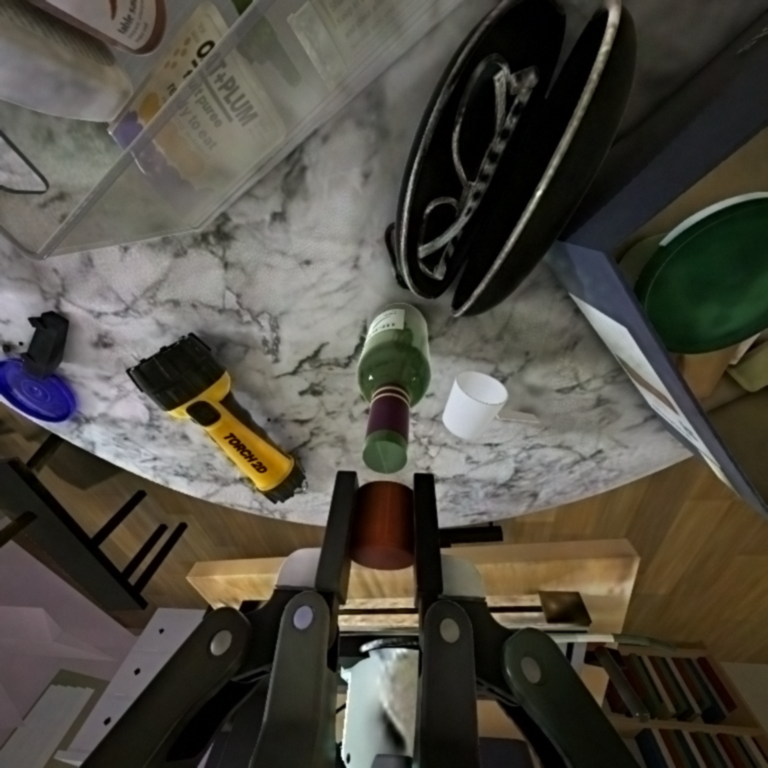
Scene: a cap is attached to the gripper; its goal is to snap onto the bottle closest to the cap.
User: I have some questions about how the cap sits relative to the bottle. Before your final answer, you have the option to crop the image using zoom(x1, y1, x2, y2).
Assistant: zoom(290, 410, 470, 590)
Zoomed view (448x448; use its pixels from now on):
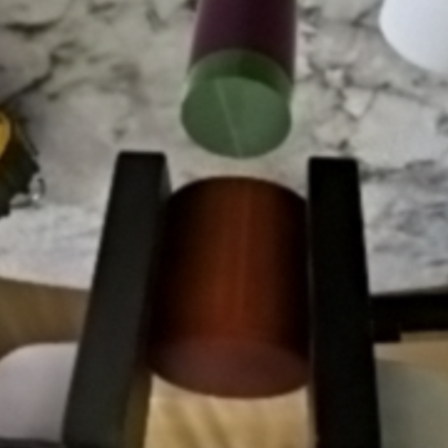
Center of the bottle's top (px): (235, 119)
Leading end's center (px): (239, 216)
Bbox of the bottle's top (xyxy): [180, 77, 291, 158]
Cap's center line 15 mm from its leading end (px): (233, 316)
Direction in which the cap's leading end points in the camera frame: [0.06, -0.64, 0.76]
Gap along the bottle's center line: 22.6 mm
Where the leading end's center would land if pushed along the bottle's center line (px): (248, 112)
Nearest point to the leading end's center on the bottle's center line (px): (224, 224)
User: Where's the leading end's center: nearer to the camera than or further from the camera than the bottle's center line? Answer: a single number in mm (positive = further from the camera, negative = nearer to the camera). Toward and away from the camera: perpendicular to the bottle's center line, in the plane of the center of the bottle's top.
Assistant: -2.1
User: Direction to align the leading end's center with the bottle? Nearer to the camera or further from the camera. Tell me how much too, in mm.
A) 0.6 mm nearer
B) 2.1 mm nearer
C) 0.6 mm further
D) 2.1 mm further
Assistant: D
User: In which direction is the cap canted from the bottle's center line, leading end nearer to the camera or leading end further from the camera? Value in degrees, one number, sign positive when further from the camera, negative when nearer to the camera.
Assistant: -9
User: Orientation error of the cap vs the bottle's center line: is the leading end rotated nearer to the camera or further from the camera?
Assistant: Nearer
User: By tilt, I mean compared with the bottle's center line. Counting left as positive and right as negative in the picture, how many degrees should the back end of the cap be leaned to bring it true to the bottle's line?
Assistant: 2°
